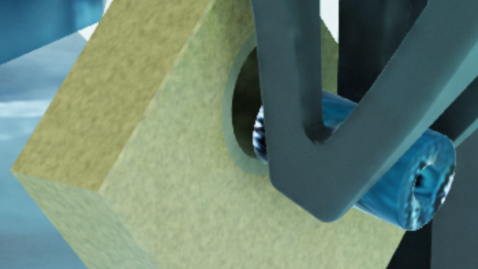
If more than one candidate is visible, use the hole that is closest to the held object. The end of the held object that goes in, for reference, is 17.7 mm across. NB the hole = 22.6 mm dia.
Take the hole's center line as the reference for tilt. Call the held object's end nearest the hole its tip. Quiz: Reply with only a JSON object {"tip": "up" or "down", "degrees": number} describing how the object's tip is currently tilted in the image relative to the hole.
{"tip": "up", "degrees": 10}
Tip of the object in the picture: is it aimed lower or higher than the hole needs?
higher
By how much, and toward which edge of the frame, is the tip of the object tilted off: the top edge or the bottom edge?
10° toward the top edge
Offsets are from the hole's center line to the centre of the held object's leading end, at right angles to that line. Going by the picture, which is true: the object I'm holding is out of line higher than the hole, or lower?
lower
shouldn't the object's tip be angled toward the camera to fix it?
no
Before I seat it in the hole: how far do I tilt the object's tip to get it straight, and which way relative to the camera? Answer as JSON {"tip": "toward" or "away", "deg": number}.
{"tip": "away", "deg": 2}
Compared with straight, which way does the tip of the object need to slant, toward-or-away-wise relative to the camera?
Away from the camera
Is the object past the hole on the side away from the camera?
Yes
